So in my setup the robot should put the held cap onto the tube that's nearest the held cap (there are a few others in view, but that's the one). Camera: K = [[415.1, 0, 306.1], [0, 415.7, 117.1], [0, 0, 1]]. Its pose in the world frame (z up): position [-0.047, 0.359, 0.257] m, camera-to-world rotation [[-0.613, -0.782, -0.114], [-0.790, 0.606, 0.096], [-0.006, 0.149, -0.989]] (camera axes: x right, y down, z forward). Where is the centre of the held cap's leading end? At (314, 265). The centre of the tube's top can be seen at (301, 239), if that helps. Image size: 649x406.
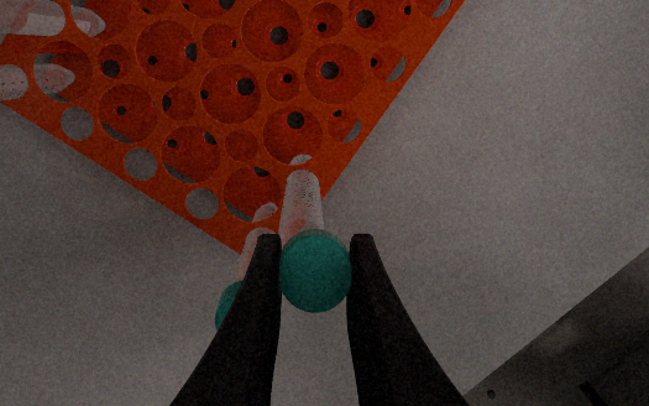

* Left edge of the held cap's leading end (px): (278, 265)
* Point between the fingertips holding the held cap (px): (314, 252)
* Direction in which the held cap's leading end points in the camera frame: [0.01, 0.14, 0.99]
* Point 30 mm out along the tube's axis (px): (299, 286)
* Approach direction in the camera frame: [0.01, -0.15, 0.99]
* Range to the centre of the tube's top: 15.3 cm
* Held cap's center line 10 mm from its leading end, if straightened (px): (315, 284)
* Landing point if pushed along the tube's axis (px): (313, 230)

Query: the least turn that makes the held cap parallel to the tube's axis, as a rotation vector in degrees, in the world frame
[-10, -13, 0]

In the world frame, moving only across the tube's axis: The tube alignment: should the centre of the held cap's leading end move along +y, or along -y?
+y

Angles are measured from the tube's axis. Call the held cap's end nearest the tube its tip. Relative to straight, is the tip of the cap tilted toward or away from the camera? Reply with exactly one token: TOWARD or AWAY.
AWAY

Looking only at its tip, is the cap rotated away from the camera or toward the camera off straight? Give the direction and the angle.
Away from the camera, 17°

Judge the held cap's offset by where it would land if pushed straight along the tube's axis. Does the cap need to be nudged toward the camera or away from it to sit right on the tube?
Away from it

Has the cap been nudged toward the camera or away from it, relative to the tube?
Toward it
